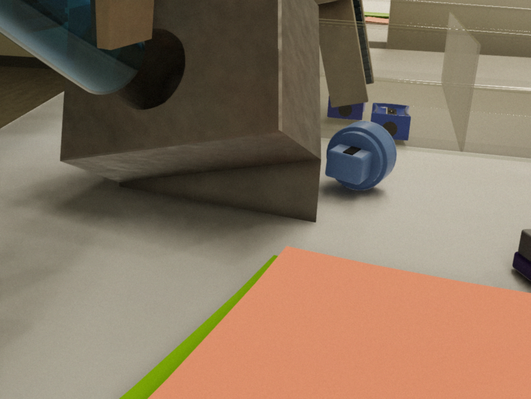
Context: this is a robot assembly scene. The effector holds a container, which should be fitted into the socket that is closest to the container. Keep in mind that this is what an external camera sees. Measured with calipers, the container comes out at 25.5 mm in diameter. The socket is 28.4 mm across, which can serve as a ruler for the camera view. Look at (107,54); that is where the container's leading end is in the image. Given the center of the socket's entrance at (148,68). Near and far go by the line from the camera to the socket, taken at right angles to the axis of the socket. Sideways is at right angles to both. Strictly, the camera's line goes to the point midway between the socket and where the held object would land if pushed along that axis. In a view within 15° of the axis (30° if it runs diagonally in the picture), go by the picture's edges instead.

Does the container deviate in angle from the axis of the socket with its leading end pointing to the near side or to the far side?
far side

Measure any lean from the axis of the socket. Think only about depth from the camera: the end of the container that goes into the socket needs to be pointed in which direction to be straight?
Toward the camera

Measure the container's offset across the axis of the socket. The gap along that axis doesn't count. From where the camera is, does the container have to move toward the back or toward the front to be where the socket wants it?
back

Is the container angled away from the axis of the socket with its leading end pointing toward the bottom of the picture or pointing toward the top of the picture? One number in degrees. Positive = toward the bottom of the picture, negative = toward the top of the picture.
3

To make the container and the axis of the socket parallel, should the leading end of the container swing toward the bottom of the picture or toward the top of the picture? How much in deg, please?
3 degrees up

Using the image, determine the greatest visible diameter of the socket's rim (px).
86

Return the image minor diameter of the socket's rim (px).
67

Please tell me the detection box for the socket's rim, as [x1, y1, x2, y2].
[112, 28, 185, 109]

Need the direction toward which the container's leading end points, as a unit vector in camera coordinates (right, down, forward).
[0.32, 0.20, 0.92]

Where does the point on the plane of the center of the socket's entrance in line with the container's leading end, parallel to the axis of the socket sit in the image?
(148,79)

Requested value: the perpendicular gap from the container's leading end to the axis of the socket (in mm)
4.0
